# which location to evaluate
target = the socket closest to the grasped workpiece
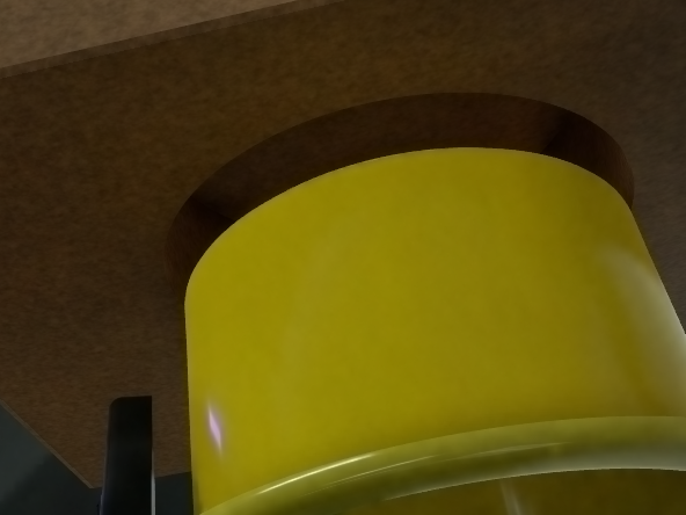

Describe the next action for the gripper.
Move the grasped workpiece 4 mm farther from the camera. Then slide it straight in.
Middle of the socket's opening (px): (396, 246)
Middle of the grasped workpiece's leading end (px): (403, 272)
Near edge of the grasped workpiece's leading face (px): (376, 150)
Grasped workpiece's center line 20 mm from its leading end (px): (430, 389)
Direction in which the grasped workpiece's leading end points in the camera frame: [-0.10, -0.81, 0.58]
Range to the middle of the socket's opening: 17.0 cm
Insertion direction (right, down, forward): [-0.10, -0.81, 0.58]
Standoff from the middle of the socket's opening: 7 mm
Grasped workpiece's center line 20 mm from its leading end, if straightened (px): (429, 388)
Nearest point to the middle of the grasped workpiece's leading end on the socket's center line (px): (404, 283)
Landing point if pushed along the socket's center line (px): (395, 235)
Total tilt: 0.7°
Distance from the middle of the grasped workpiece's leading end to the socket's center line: 4 mm
